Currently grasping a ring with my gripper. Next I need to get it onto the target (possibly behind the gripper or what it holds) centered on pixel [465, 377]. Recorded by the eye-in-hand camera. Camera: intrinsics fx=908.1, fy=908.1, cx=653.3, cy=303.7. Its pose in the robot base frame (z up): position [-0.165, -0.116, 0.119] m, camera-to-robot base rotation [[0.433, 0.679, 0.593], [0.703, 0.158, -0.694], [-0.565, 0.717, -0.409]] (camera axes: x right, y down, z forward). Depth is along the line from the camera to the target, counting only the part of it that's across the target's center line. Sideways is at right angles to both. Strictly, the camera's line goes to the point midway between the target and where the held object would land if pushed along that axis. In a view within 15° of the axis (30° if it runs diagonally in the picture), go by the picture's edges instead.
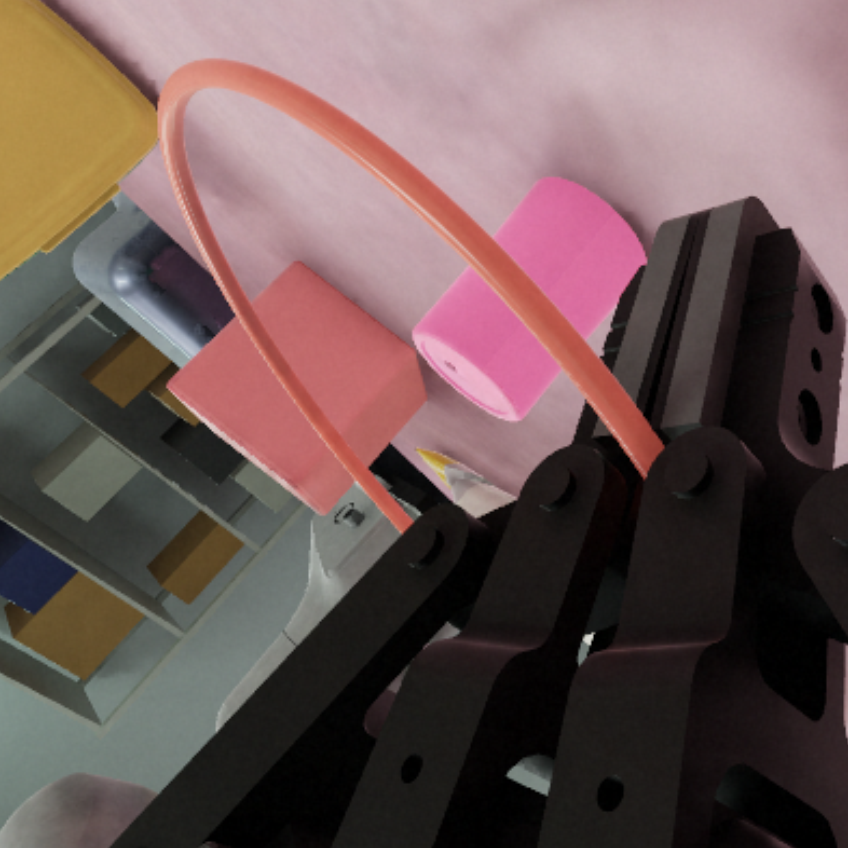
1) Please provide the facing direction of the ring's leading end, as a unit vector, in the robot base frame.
[0.19, 0.02, -0.98]
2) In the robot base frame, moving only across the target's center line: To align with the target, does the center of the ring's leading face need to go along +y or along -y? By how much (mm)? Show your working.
Move right ≈ -4.5 mm, along [0.82, 0.57, 0.00]
Move farther from the camera ≈ 14.7 mm, along [0.57, -0.82, 0.00]
y: -4.5 × 0.57 + 14.7 × -0.82 = -14.6 mm
Answer: -y, 14.6 mm
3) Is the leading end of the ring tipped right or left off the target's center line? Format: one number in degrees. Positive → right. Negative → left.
+10
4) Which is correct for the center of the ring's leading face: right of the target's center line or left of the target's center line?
Right
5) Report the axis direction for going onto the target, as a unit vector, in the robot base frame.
[0.00, 0.00, -1.00]
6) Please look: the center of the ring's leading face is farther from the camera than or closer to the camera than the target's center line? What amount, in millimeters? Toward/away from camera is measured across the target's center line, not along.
Closer, 14.7 mm
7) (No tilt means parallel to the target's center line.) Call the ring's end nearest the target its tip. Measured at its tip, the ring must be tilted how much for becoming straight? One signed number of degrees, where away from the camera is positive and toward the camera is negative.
-5°
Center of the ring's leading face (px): [443, 440]
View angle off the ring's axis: 75 degrees
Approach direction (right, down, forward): [0.56, -0.72, 0.41]
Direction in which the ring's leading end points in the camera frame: [0.65, -0.57, 0.50]
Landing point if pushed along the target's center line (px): [495, 378]
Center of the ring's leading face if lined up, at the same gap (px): [416, 434]
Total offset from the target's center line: 15.3 mm
